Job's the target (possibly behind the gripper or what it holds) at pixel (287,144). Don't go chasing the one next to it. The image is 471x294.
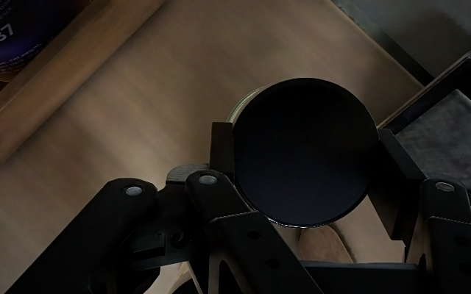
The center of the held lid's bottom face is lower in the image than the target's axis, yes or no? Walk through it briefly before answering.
Leading end at (299, 149), target at (287, 144)
Gap along the axis ≈ 6.5 mm
Pushed straight on, it lands at (296, 150)
Its miss has a component of 6.9 px toward the bottom of the picture
Scale that way ≈ 2.72 px/mm
Offset = 6.9 / 2.72 = 2.5 mm
=> Yes
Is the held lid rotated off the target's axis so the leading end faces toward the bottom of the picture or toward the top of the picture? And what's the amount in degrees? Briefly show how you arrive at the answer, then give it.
Leading end at (299, 149)
10 mm back along its center line: (303, 154)
If it were straight, that would be at (303, 148)
The difference has a component of 6.0 px toward the bottom of the picture
At about 3.01 px/mm, that's 6.0 / 3.01 = 2.0 mm
Its rear end leans asin(2.0 / 10) = 12° that way, so its leading end points toward the top of the picture
=> Up, 12°
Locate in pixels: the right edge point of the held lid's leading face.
(370, 150)
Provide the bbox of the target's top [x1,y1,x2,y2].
[225, 82, 348, 206]
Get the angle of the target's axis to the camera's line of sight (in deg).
9°
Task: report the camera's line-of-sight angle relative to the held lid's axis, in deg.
12°
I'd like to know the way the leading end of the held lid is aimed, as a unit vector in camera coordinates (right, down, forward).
[-0.03, -0.14, 0.99]
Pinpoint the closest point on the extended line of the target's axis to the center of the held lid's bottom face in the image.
(290, 142)
